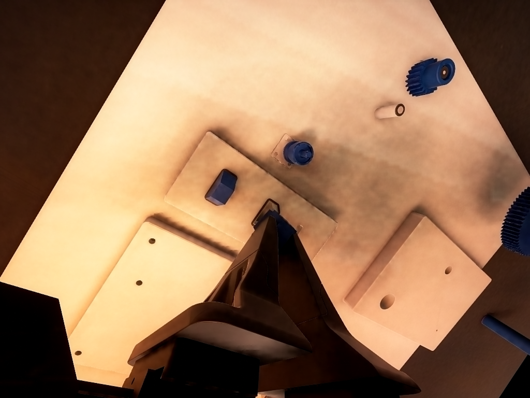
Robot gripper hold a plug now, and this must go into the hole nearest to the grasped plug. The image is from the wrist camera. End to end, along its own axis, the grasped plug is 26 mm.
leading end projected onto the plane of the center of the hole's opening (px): [264, 219]
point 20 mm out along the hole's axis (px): [276, 227]
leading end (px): [265, 221]
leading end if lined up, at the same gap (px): [268, 217]
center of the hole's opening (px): [267, 215]

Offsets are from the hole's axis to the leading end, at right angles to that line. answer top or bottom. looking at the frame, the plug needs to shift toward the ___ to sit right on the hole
top

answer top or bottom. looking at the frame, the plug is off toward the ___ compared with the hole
bottom
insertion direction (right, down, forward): [-0.26, -0.26, 0.93]
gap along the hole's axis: 4 mm
